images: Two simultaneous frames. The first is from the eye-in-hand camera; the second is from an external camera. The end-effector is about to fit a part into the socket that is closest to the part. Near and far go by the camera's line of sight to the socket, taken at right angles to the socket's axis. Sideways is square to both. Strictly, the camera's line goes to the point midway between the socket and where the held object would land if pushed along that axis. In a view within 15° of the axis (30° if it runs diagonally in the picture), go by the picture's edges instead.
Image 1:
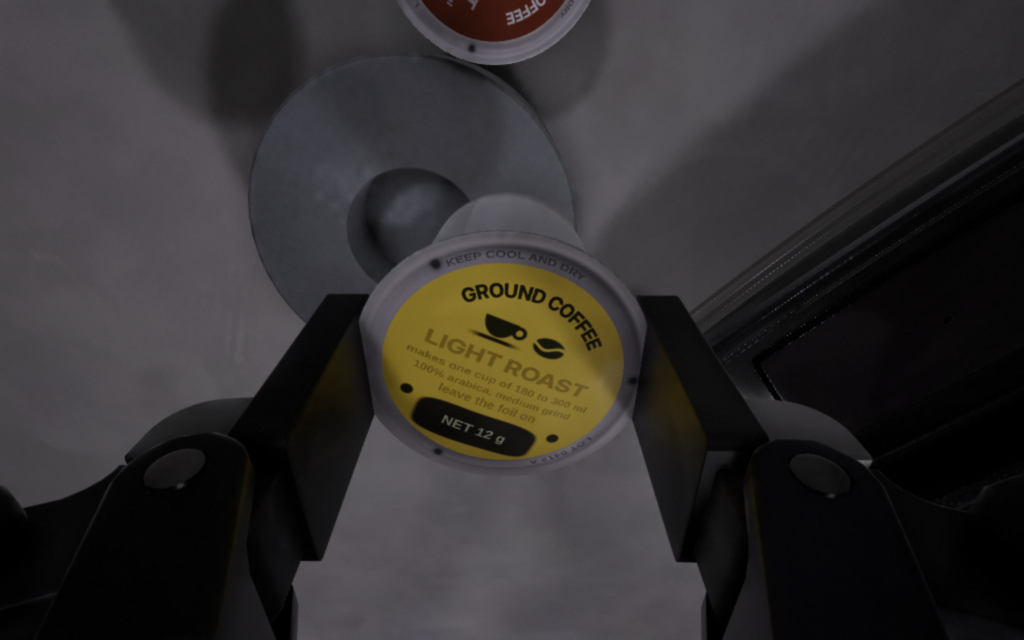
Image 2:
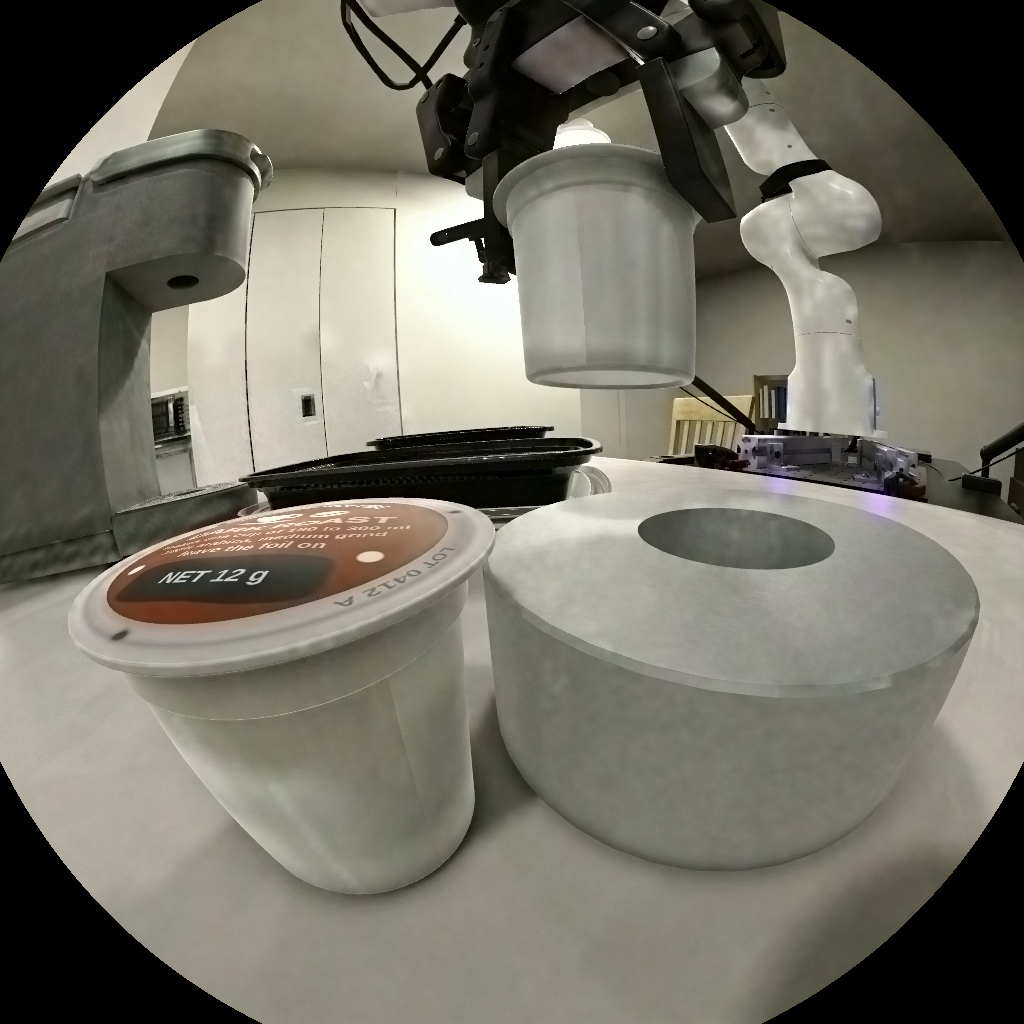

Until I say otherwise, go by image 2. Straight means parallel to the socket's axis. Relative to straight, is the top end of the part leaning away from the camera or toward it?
It leans 2.1 degrees away from the camera.

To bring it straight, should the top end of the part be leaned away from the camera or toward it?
Lean it 2.1 degrees toward the camera.

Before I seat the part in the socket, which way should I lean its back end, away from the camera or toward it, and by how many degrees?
Toward the camera, by 2.1 degrees.

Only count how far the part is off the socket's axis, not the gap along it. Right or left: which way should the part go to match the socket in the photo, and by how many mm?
Right, 27 mm

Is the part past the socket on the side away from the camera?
Yes

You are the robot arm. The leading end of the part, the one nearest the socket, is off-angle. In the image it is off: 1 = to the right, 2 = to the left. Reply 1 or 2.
2
